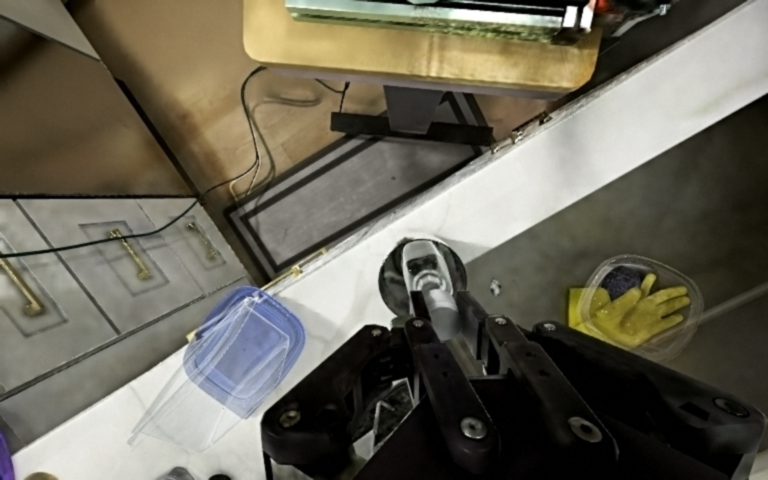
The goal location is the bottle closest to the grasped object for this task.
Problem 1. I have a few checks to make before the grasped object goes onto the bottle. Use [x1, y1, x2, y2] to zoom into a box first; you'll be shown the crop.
[390, 240, 490, 340]
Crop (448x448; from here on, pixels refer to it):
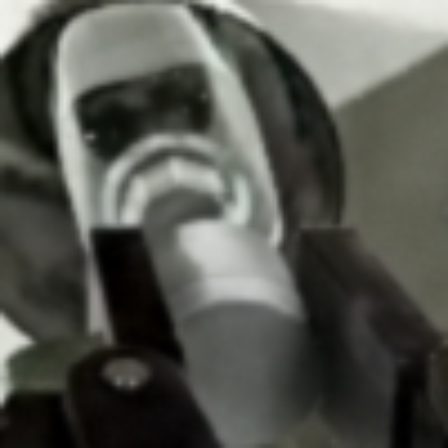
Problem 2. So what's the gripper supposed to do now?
Tilt the grasped object's tail end 13 degrees toward the viewer, pivoting on its leading end. Then slide it straight on.
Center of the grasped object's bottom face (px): [205, 292]
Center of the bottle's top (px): [184, 232]
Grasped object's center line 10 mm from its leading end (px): [220, 336]
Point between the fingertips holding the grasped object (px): [212, 290]
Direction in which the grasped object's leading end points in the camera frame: [-0.02, -0.35, 0.94]
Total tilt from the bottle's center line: 13 degrees
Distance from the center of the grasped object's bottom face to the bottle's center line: 1 mm
